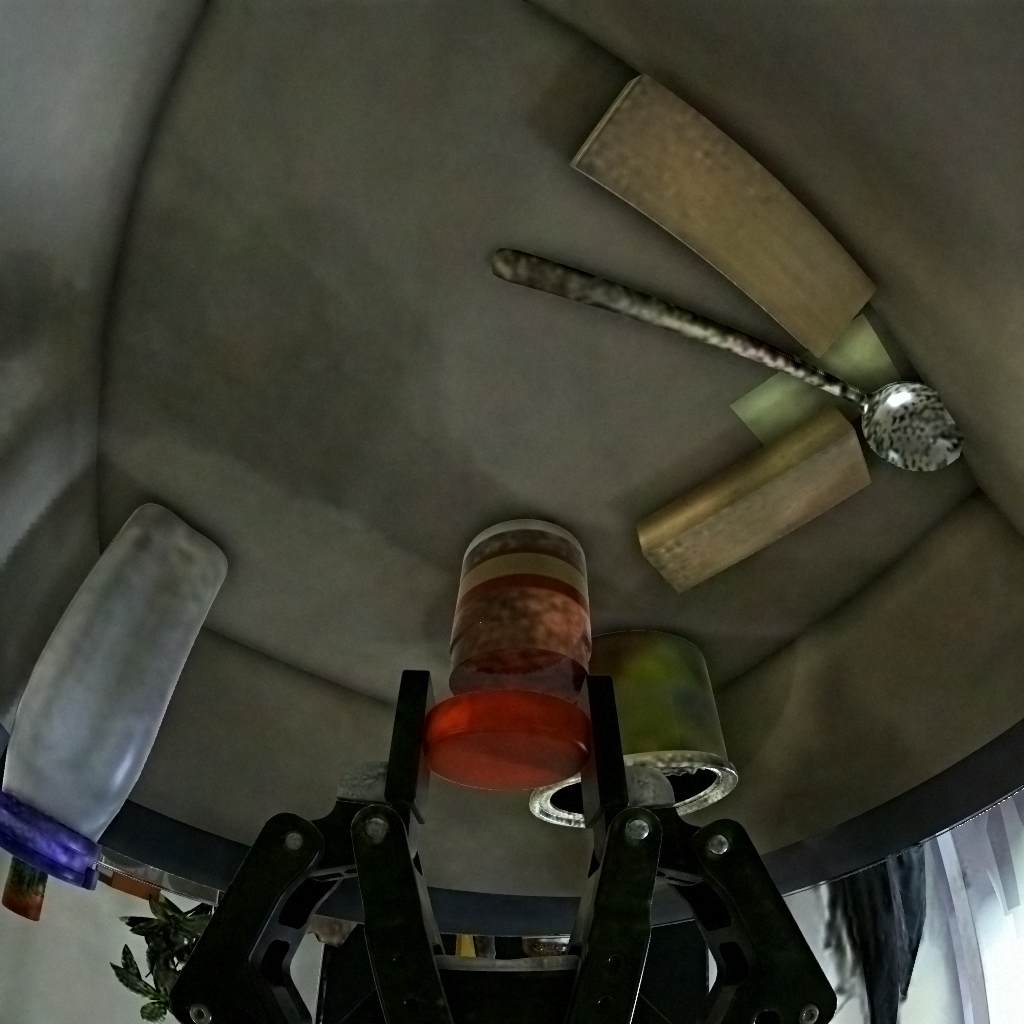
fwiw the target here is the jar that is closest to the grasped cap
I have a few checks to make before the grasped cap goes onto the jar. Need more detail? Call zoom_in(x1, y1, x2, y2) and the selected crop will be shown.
zoom_in(420, 540, 680, 800)
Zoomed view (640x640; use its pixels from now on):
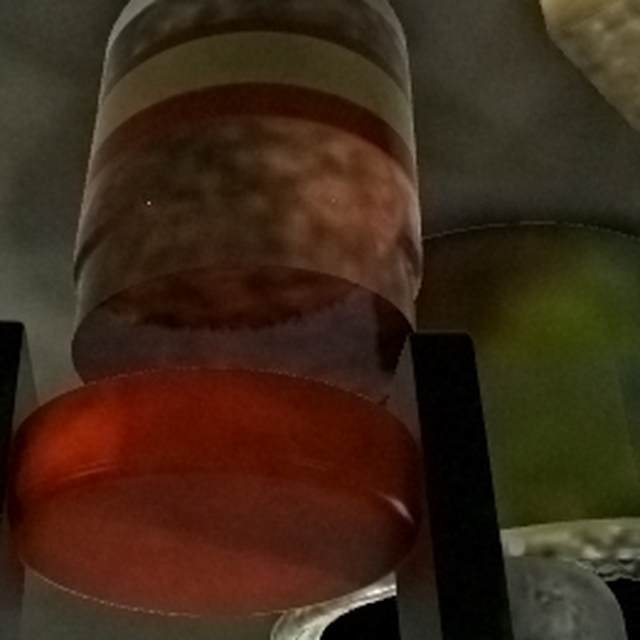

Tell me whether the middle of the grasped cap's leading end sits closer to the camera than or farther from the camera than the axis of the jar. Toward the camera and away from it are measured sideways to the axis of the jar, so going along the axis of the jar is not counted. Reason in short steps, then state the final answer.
Leading end at [213, 466], jar at [243, 360]
Gap along the axis ≈ 14.8 mm
Pushed straight on, it lands at [215, 348]
Its miss has a component of 11.7 px closer to the camera
Scale that way ≈ 4.35 px/mm
Offset = 11.7 / 4.35 = 2.7 mm
Answer: closer

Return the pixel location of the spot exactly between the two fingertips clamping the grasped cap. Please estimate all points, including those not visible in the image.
[213, 360]

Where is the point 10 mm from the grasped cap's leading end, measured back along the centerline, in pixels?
[212, 550]

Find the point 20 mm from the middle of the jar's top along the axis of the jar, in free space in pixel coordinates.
[242, 519]

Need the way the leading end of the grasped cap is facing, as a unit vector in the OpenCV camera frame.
[0.01, -0.63, 0.77]

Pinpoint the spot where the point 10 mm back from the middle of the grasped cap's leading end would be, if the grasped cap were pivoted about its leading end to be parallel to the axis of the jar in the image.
[212, 551]

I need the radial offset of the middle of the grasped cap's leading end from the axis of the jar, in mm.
4.1 mm
